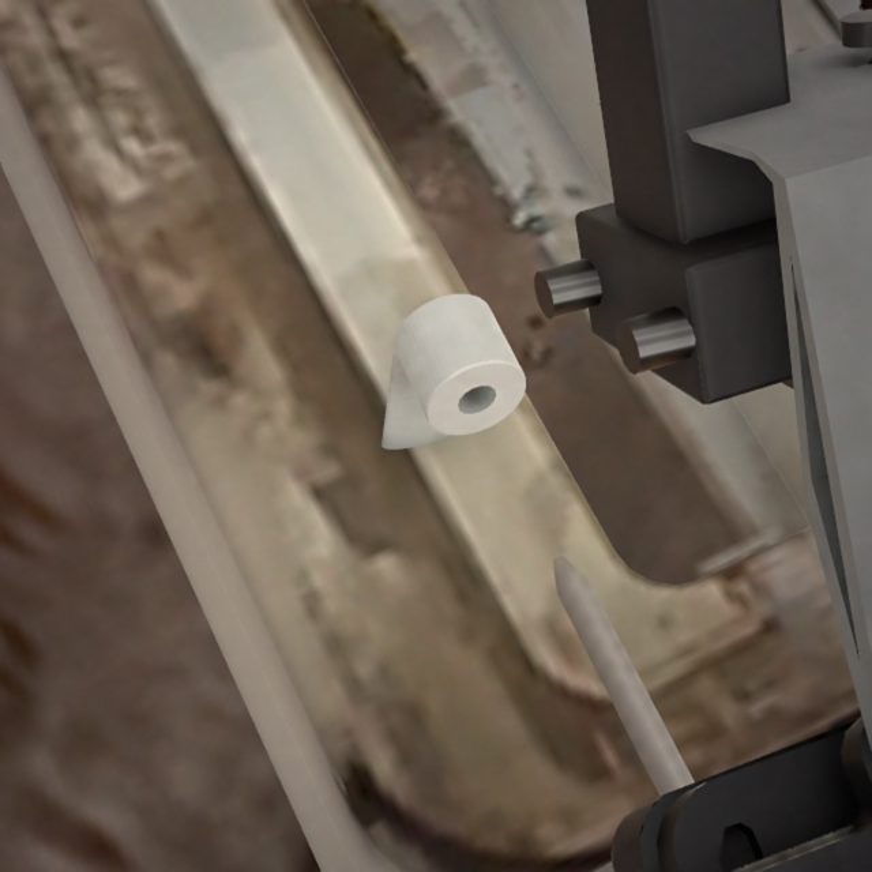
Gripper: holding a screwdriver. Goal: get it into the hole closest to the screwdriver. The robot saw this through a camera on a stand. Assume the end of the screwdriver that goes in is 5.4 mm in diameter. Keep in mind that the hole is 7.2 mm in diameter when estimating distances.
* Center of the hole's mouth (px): [477, 399]
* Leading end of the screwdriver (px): [557, 557]
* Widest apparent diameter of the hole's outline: 41 px
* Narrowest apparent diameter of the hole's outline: 24 px
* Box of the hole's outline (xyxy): [457, 385, 496, 413]
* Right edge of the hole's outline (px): [495, 390]
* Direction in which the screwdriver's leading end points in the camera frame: [-0.36, -0.75, 0.55]
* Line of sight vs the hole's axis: 54°
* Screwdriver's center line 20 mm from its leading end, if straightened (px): [608, 661]
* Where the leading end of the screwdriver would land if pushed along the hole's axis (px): [474, 388]
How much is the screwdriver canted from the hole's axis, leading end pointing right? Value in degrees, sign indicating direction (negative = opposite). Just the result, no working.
-1
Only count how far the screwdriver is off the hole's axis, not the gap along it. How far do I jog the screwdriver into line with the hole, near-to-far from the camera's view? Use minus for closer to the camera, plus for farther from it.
+3.5 mm
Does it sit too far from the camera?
No.
